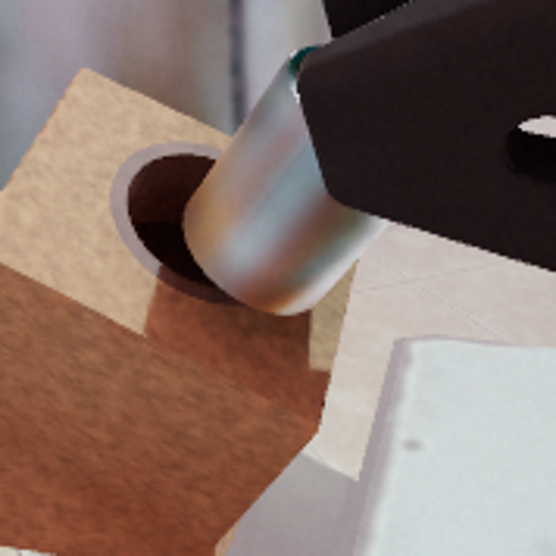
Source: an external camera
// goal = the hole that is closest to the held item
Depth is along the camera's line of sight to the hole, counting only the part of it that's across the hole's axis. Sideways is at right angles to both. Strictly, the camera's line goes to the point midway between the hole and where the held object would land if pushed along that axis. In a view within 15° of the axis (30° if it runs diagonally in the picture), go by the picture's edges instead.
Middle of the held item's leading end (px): (254, 247)
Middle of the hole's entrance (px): (207, 217)
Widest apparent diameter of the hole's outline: 173 px
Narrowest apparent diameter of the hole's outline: 121 px
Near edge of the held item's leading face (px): (229, 294)
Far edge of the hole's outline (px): (238, 169)
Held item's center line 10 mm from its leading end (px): (302, 186)
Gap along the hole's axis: 3.2 mm
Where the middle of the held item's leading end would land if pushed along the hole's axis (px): (243, 264)
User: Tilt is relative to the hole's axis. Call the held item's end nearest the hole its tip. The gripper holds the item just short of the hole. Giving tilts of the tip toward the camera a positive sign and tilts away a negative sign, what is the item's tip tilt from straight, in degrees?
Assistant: +6.3°
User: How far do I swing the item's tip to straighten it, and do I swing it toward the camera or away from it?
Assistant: 6.3°, away from the camera
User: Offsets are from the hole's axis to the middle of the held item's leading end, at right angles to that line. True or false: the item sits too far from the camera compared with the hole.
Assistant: False
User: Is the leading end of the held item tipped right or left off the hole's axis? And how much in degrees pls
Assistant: 4.6° left
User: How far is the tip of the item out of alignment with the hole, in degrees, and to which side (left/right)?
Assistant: 4.6 degrees, left
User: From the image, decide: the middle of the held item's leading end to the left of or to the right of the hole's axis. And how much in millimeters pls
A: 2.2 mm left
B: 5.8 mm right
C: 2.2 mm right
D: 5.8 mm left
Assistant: B
